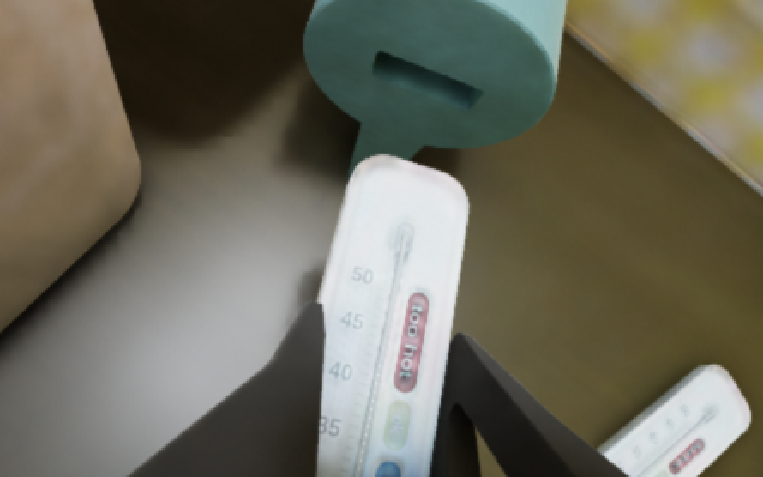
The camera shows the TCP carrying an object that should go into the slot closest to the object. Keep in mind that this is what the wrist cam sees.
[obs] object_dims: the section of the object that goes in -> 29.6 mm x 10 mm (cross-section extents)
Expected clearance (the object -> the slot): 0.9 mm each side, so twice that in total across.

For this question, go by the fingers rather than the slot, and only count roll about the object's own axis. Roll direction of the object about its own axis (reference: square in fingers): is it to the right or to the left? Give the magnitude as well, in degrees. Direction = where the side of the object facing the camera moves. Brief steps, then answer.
Across its leading end, its midline runs from (371, 157) to (453, 183)
Square in the fingers, that would run from (371, 156) to (453, 184)
So it's rolled about 2° to the left
Answer: 2° left
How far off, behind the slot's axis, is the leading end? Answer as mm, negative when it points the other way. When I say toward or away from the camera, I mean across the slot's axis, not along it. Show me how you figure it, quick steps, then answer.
Leading end at (413, 170), slot at (425, 82)
Gap along the axis ≈ 30.5 mm
Pushed straight in, it lands at (436, 73)
Its miss has a component of 11.6 px toward the viewer
Scale that way ≈ 2.23 px/mm
Offset = 11.6 / 2.23 = 5.2 mm
Answer: -5.2
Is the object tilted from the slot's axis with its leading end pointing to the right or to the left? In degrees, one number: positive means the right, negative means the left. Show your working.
Leading end at (413, 170)
50 mm back along its center line: (371, 374)
If it were straight, that would be at (365, 374)
The difference has a component of 6.0 px to the right
At about 4.71 px/mm, that's 6.0 / 4.71 = 1.3 mm
Its back end leans asin(1.3 / 50) = 1° that way, so its leading end points to the left
Answer: -1
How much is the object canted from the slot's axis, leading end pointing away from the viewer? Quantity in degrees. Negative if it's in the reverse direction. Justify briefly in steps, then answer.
If it were straight, the object would be seen about 63° from end-on
It's seen about 61° from end-on
Its back end leans 63 - 61 = 2° toward the viewer, so its leading end points away from the viewer
Answer: 2
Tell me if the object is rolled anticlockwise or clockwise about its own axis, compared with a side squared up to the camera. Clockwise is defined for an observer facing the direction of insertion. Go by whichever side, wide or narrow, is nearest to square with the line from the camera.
Clockwise
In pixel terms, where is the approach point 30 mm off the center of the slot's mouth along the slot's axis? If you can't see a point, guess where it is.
(403, 176)
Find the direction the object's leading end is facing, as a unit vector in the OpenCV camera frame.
[0.17, -0.89, 0.43]
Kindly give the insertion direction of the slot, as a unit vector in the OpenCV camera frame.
[0.20, -0.90, 0.39]
